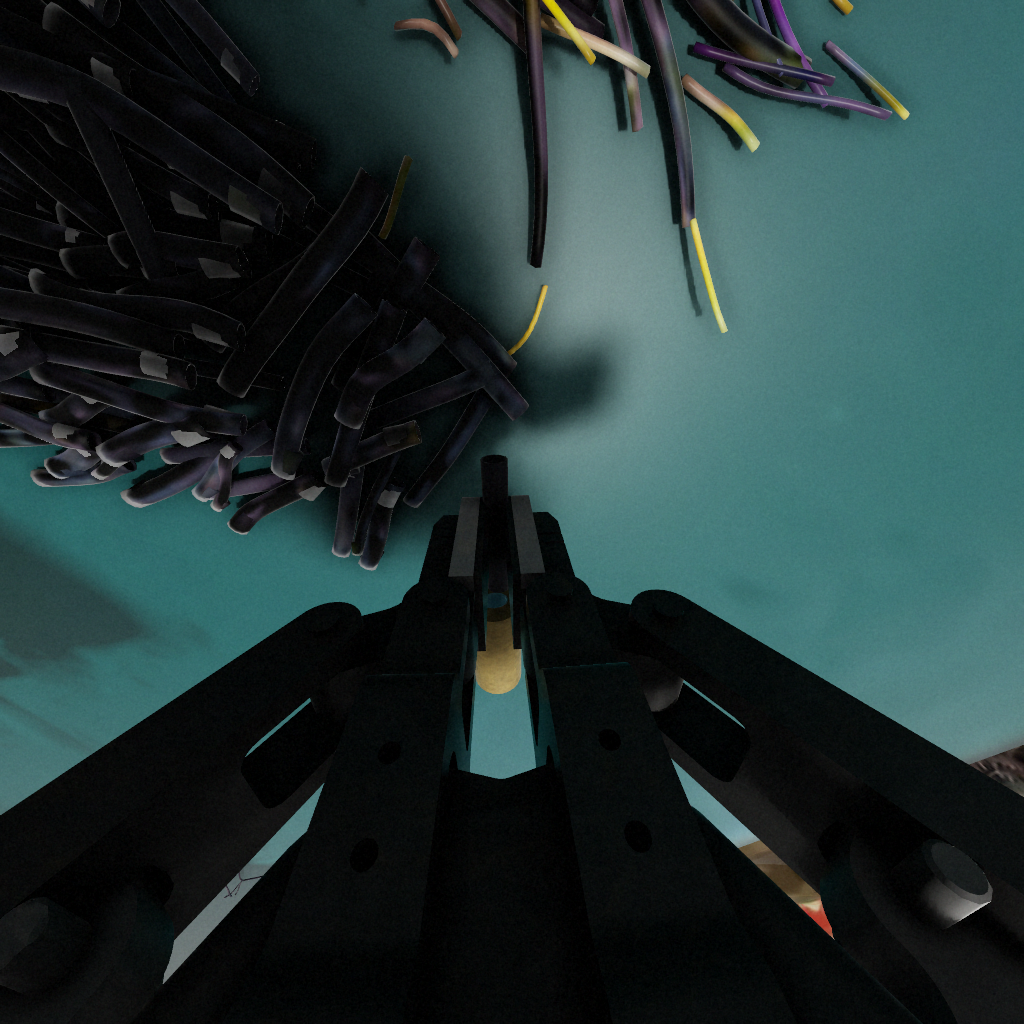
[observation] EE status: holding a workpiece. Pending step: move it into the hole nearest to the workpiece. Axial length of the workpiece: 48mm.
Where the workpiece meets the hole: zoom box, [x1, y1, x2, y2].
[440, 490, 590, 640]
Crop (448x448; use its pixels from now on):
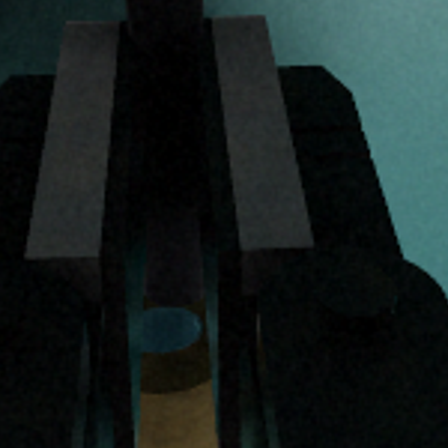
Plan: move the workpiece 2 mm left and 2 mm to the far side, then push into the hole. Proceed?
Not yet. Swing the workpiece's rear end 3.2° to the far side, pivoting on its leading end. Then make that move, and guide it straight in.
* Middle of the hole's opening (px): (162, 329)
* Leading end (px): (174, 291)
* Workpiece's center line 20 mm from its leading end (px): (170, 155)
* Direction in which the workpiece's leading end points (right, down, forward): [0.00, 0.78, 0.62]
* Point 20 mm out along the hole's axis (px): (154, 197)
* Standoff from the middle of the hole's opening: 8 mm
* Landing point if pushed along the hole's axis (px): (177, 343)
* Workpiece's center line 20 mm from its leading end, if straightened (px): (168, 148)
